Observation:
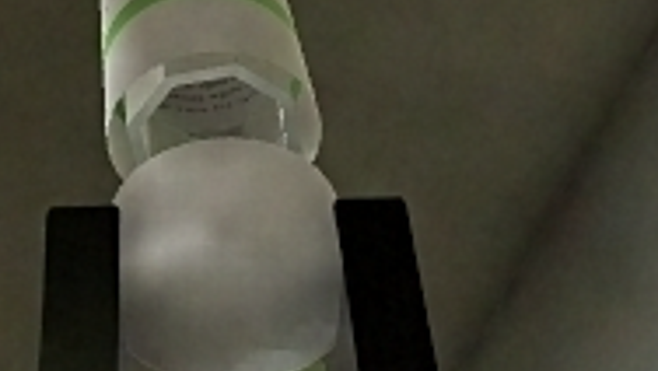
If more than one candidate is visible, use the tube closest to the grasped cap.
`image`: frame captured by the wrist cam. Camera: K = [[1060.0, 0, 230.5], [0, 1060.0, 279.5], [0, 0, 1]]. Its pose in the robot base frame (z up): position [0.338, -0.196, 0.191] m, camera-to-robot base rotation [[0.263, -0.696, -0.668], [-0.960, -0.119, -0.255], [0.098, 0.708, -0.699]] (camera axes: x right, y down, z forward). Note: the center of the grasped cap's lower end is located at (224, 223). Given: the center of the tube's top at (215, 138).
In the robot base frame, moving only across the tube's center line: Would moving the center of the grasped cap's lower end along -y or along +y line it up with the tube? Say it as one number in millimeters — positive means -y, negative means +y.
-1

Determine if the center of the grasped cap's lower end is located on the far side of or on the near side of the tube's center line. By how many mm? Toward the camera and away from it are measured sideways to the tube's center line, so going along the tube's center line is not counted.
Far side, 4 mm

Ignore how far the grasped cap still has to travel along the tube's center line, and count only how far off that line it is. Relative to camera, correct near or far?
Near

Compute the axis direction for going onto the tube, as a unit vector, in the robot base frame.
[0.00, 0.00, -1.00]

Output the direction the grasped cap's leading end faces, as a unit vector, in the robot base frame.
[0.01, -0.03, -1.00]

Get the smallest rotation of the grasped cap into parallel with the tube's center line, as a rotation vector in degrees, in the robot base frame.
[2, 1, 0]

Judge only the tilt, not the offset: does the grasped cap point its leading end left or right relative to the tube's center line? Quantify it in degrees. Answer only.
Right, 2°

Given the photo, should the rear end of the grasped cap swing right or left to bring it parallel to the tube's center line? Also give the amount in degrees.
Right, 2°

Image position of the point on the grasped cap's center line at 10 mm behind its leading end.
(231, 290)

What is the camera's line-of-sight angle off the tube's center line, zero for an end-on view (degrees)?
38°

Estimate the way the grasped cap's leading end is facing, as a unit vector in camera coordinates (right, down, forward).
[-0.07, -0.71, 0.70]

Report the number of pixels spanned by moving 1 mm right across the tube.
9.0

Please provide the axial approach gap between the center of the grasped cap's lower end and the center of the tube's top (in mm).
9 mm

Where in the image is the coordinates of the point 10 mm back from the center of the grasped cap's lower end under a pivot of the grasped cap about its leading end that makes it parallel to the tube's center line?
(234, 290)

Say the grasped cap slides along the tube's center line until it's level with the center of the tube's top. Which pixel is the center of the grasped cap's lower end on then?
(217, 169)
